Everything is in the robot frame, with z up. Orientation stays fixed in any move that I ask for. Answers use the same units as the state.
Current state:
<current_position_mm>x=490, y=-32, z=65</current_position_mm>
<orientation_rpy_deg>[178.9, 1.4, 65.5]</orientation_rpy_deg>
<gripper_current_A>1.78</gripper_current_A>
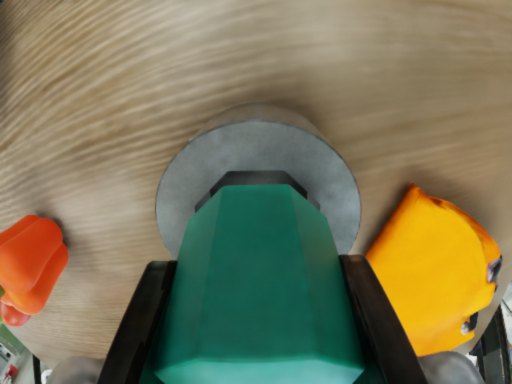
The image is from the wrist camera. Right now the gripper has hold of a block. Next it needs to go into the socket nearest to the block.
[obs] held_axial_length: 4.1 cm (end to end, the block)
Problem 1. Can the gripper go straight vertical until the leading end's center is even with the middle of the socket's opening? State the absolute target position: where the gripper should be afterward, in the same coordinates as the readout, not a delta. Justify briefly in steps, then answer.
Now at x=490, y=-32, z=65
Move by x=0, y=0, z=-8
x: 490 + 0 = 490
y: -32 + 0 = -32
z: 65 - 8 = 57
Answer: x=490, y=-32, z=57
